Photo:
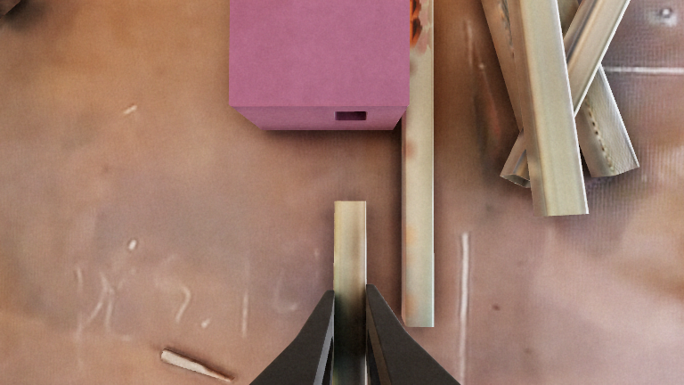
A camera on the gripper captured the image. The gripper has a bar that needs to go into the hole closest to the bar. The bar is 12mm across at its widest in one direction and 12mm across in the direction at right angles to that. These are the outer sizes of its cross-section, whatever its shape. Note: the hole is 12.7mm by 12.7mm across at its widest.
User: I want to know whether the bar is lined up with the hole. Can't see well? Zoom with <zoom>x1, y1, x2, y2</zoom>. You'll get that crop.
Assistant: <zoom>190, 30, 460, 300</zoom>
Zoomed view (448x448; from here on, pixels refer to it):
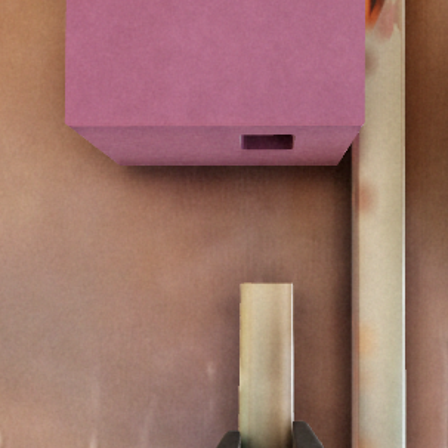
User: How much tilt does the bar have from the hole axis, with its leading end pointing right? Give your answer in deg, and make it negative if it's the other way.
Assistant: 0
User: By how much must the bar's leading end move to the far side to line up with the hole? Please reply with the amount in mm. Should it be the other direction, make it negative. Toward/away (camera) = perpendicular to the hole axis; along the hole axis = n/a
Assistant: -1.8
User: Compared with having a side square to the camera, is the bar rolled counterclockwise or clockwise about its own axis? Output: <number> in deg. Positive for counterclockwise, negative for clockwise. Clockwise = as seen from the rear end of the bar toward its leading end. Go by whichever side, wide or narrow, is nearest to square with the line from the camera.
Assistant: +1
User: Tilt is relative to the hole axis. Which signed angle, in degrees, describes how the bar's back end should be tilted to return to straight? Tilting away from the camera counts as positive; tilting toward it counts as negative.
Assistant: +8°
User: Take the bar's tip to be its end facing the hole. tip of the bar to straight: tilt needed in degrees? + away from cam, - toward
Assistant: -8°
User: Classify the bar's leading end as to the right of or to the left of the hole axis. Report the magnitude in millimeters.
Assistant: 0.2 mm right
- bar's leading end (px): [267, 286]
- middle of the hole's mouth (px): [267, 142]
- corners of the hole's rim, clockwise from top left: [238, 134], [296, 134], [293, 149], [241, 149]
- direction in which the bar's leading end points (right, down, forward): [0.01, -0.99, 0.15]
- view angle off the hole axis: 75 deg
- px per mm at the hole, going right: 4.3
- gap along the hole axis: 33.6 mm
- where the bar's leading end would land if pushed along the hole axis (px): [267, 144]
